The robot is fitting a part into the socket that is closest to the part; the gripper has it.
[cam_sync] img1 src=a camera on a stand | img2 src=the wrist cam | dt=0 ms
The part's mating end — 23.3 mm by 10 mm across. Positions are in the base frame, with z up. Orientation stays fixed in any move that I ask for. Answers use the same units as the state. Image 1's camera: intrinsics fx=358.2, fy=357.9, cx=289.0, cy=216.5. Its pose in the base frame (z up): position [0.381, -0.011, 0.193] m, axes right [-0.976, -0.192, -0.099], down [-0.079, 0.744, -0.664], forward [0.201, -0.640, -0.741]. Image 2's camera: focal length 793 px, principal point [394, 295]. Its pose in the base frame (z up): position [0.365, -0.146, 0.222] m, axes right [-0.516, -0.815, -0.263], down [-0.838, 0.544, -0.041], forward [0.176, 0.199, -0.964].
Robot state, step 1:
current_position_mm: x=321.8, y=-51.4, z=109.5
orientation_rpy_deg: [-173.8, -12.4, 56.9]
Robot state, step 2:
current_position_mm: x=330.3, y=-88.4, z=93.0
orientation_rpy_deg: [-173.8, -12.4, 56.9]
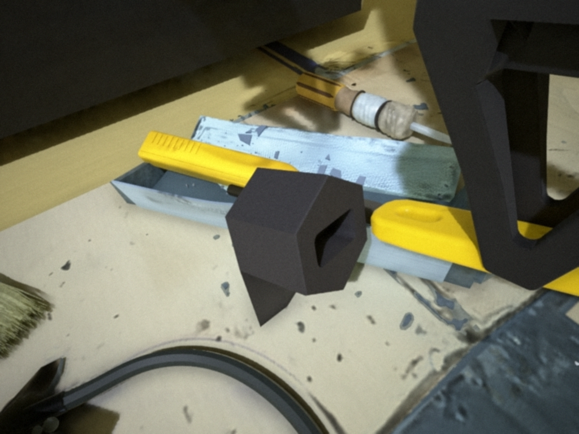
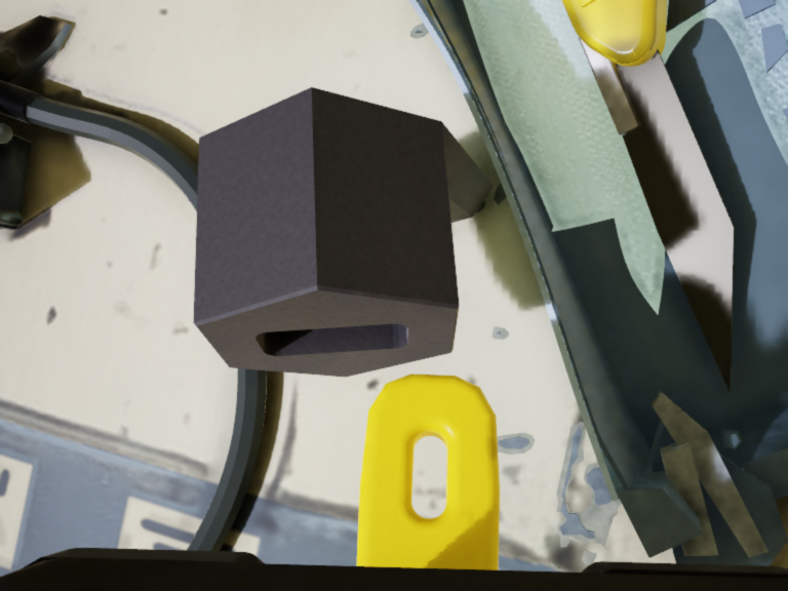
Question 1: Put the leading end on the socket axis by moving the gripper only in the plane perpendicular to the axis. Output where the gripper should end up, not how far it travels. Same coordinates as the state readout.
x=338.3, y=-72.0, z=95.1
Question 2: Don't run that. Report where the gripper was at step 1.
x=321.8, y=-51.4, z=109.5
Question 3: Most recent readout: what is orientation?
[-173.8, -12.4, 56.9]
